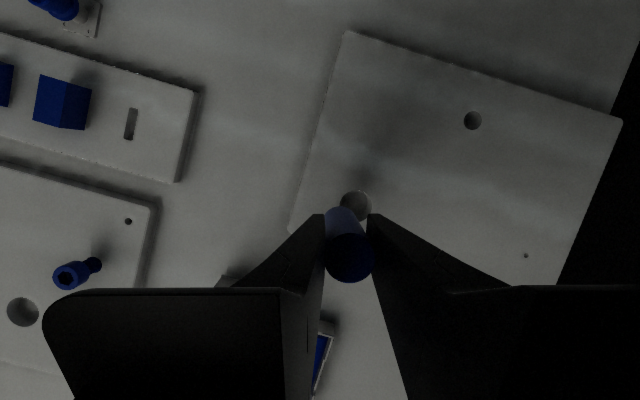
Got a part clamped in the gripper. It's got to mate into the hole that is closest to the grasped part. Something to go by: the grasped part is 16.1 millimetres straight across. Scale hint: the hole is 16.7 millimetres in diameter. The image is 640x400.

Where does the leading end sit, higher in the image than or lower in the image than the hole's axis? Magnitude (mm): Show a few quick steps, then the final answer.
Leading end at [339, 223], hole at [355, 206]
Gap along the axis ≈ 19.1 mm
Pushed straight in, it lands at [336, 215]
Its miss has a component of 8.9 px down in the image
Scale that way ≈ 1.89 px/mm
Offset = 8.9 / 1.89 = 4.7 mm
Final answer: lower, 4.7 mm
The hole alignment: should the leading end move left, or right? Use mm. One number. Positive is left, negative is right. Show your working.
Leading end at [339, 223], hole at [355, 206]
Gap along the axis ≈ 19.1 mm
Pushed straight in, it lands at [336, 215]
Its miss has a component of 19.2 px left
Scale that way ≈ 1.91 px/mm
Offset = 19.2 / 1.91 = 10.1 mm
Final answer: -10.1
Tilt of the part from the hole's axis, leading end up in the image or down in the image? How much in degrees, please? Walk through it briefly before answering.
Leading end at [339, 223]
30 mm back along its center line: [344, 241]
If it were straight, that would be at [346, 240]
The difference has a component of 0.6 px down in the image
At about 2.66 px/mm, that's 0.6 / 2.66 = 0.2 mm
Its rear end leans asin(0.2 / 30) = 0° that way
Final answer: 0 deg
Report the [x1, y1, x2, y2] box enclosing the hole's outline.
[339, 190, 371, 222]
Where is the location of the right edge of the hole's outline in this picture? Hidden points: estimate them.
[372, 206]
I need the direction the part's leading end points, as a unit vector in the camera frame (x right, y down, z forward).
[0.00, -0.15, 0.99]
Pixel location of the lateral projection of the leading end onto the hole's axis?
[361, 213]
